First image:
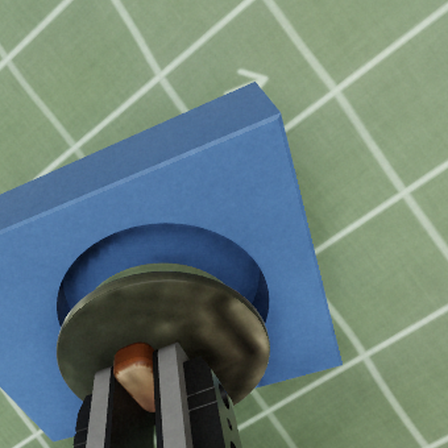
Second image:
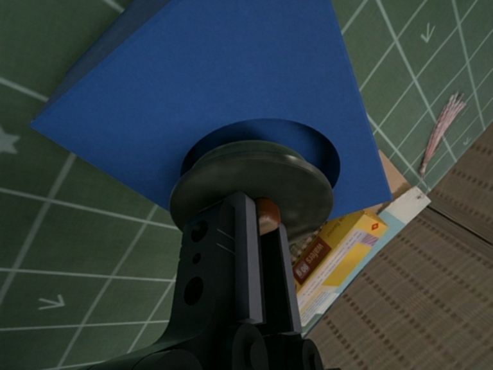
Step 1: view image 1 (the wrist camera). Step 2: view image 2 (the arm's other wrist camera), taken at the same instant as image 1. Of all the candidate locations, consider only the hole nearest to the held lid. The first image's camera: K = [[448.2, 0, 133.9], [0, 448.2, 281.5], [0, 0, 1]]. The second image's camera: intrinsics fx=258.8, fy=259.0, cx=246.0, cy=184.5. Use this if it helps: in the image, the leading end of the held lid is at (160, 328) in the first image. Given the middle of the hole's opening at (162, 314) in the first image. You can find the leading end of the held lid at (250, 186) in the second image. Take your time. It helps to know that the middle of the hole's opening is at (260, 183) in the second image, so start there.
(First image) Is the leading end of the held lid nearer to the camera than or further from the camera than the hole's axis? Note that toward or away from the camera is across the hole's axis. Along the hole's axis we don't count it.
further
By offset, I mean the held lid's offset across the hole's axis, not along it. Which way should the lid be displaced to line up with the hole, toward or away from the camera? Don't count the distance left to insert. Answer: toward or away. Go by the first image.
toward
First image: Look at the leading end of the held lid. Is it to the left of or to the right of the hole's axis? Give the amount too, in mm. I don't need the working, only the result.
1 mm left
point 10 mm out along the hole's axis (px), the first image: (163, 338)
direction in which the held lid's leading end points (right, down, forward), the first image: [0.02, -0.61, 0.79]
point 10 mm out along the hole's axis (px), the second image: (262, 203)
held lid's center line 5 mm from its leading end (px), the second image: (250, 196)
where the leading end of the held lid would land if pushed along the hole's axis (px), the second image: (249, 183)
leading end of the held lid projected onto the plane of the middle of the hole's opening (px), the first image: (160, 325)
